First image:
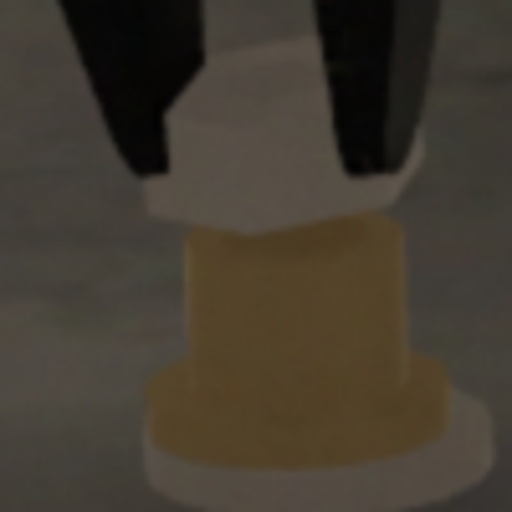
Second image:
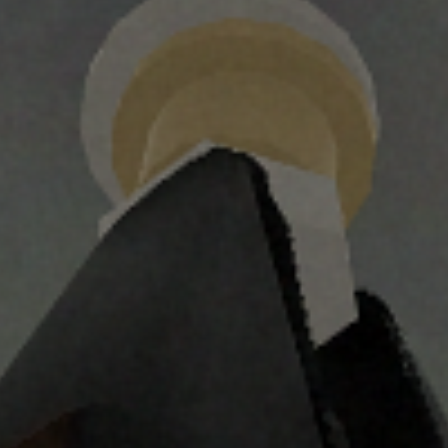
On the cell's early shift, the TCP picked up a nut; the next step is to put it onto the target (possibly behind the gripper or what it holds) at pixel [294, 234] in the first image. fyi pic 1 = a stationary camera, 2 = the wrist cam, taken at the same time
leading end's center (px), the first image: [286, 186]
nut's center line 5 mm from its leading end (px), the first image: [274, 80]
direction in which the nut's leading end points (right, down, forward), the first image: [0.15, 0.90, 0.41]
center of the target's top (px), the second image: [232, 225]
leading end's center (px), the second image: [230, 256]
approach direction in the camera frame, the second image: [0.02, -0.57, 0.82]
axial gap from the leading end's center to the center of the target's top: 0.21 cm
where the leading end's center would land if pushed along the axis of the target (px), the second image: [233, 232]
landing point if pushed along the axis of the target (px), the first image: [287, 232]

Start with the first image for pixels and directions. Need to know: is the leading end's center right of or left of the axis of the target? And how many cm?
left, 0.03 cm

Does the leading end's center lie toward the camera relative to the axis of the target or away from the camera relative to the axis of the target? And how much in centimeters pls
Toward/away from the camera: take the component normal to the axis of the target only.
away, 0.03 cm
